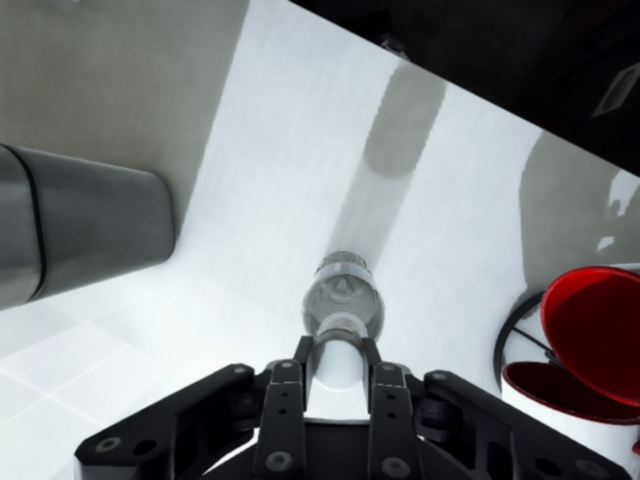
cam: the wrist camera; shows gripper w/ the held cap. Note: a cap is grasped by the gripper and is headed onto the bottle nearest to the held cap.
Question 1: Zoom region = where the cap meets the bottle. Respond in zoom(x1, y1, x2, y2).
zoom(290, 310, 400, 420)
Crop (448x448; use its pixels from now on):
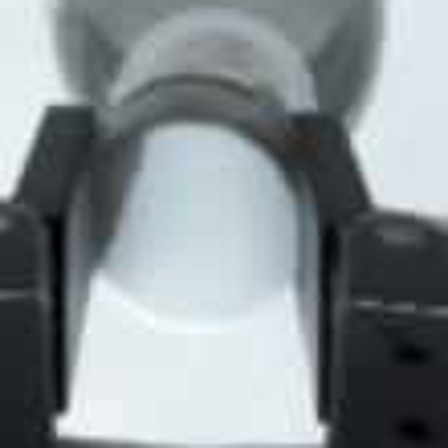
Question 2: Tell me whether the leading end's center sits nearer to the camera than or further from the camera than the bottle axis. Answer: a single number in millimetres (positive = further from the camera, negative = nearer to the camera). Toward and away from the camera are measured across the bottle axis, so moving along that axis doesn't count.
1
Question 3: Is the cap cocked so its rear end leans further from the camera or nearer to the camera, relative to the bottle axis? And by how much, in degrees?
Nearer, 3.1°
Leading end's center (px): x=195, y=176
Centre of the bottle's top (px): x=214, y=110
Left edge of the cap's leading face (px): x=87, y=169
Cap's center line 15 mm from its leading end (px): x=192, y=226
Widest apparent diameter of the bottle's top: 206 px
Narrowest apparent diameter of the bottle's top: 193 px
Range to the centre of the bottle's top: 20.0 cm
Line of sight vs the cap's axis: 23.5°
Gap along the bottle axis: 20 mm
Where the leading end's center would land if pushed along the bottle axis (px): x=198, y=113
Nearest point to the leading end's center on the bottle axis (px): x=213, y=172
